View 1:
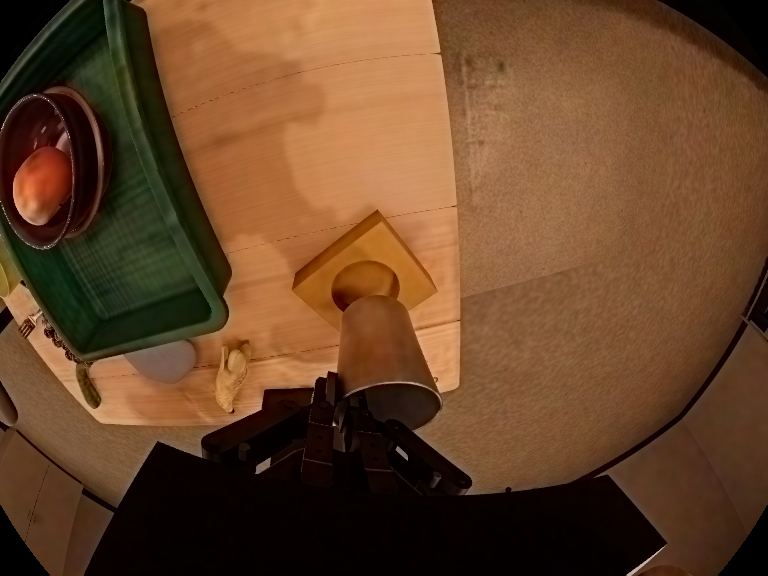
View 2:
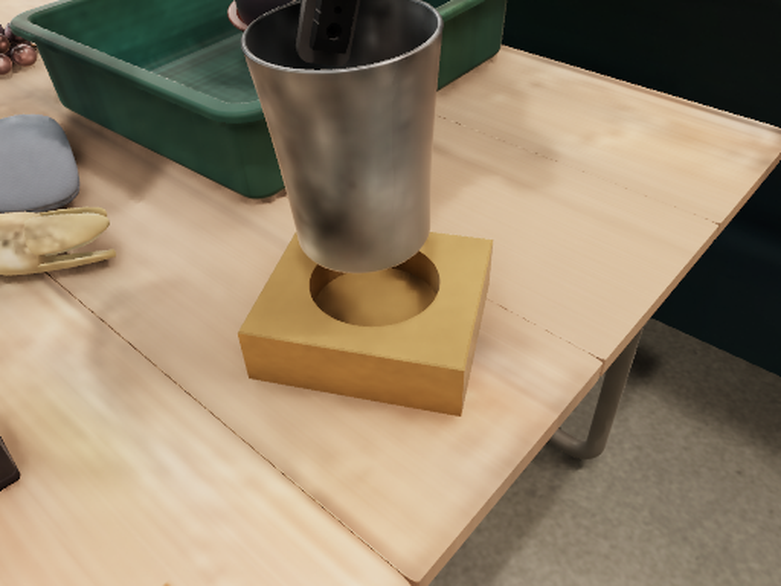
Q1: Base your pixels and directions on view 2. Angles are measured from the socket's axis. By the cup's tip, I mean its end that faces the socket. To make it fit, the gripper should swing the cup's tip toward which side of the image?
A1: Left
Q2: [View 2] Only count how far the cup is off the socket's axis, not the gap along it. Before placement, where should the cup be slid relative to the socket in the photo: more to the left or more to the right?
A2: It should be slid more to the right.
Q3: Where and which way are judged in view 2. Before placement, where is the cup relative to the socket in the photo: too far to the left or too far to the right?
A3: It's too far to the left.
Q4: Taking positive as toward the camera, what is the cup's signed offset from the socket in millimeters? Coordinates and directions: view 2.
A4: +8.5 mm
